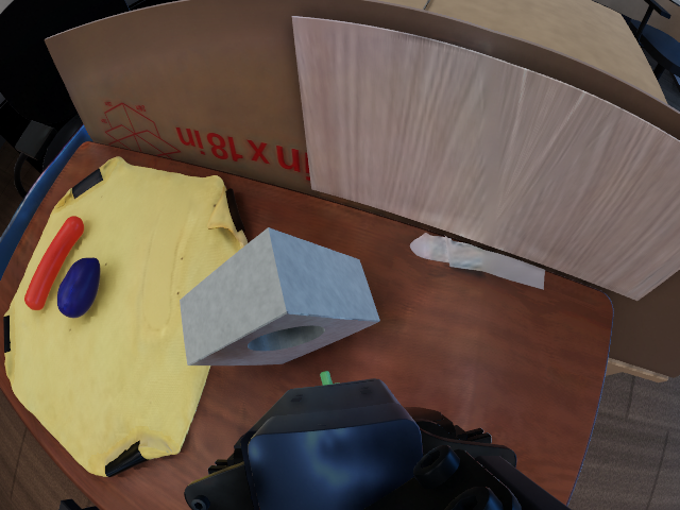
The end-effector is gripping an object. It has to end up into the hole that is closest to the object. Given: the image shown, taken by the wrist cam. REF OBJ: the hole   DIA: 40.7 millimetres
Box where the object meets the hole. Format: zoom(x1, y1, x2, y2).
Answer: zoom(230, 190, 490, 450)
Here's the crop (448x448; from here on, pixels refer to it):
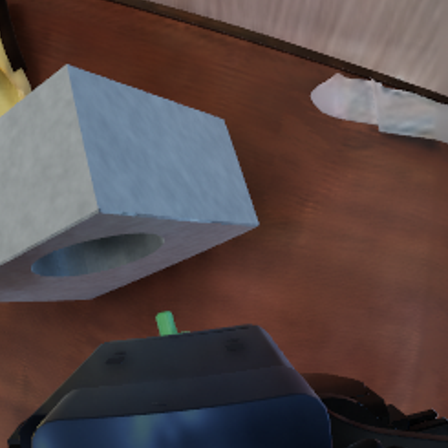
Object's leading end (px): [163, 312]
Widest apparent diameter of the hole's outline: 135 px
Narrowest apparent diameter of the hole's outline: 33 px
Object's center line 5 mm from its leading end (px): [167, 330]
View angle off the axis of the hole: 76°
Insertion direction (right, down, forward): [-0.27, -0.86, 0.43]
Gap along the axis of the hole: 0.0228 m
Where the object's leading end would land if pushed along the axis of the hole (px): [141, 232]
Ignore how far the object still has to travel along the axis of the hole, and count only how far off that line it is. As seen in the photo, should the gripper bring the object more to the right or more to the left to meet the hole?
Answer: It should bring it more to the left.
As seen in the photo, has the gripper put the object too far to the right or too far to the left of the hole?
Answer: It has put it too far to the right.
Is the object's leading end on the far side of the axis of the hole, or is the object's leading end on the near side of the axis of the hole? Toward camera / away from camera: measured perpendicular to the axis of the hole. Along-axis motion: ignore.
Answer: Near side
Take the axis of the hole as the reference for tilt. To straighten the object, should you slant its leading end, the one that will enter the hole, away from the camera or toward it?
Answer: toward
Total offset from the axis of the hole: 0.0210 m
